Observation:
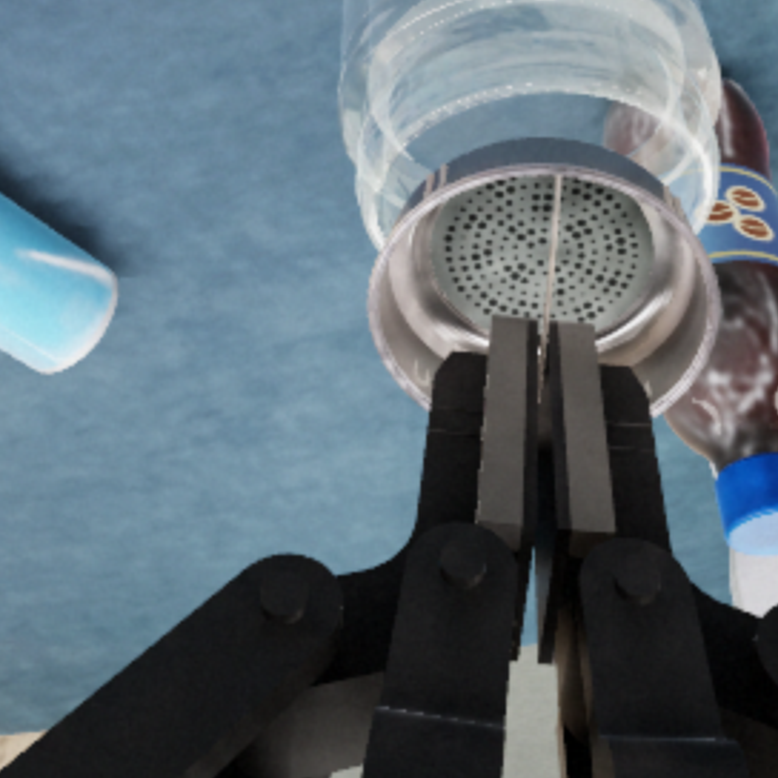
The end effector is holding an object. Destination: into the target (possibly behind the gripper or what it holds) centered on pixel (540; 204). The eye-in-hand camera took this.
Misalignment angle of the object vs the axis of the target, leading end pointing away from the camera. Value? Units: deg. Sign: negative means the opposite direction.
17
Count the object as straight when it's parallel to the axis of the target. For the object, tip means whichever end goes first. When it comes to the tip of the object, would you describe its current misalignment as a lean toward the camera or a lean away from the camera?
Away
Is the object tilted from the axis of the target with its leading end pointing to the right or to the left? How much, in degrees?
3° right
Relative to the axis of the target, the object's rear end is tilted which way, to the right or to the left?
Left
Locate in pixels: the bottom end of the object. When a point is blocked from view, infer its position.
(541, 251)
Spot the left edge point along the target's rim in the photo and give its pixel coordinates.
(381, 223)
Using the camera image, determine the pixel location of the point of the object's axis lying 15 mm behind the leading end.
(542, 315)
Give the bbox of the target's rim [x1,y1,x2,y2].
[381, 95, 698, 297]
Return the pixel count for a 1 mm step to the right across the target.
6.1
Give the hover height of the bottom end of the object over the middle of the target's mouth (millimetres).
9.1
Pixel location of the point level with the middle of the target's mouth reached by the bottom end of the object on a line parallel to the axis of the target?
(535, 205)
